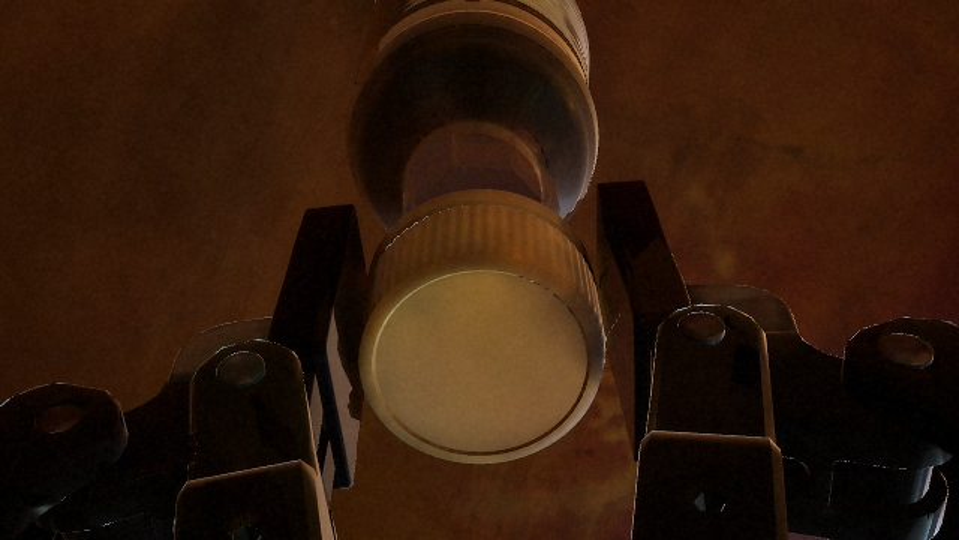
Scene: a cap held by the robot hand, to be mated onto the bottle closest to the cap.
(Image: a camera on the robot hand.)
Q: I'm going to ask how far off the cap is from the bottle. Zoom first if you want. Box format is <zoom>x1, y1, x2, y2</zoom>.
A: <zoom>290, 30, 690, 430</zoom>
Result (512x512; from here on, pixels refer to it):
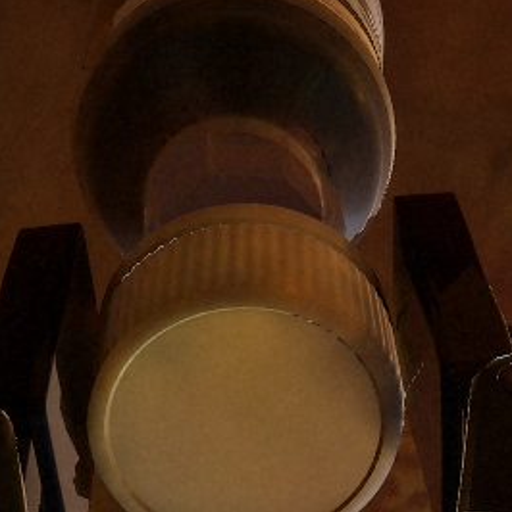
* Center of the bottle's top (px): (242, 261)
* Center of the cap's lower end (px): (244, 338)
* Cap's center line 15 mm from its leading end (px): (246, 409)
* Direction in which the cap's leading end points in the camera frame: [-0.01, -0.47, 0.88]
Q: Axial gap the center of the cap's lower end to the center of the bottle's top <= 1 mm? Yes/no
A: No
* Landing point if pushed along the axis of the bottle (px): (241, 261)
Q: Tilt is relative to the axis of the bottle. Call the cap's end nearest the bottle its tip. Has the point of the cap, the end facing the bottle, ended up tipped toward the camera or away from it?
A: Toward the camera
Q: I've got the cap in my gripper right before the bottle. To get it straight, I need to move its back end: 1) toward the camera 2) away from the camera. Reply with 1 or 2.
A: 1
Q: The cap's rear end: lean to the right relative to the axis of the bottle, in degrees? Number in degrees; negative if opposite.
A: 0.1
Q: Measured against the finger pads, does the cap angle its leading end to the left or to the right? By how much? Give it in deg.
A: 0.2° right
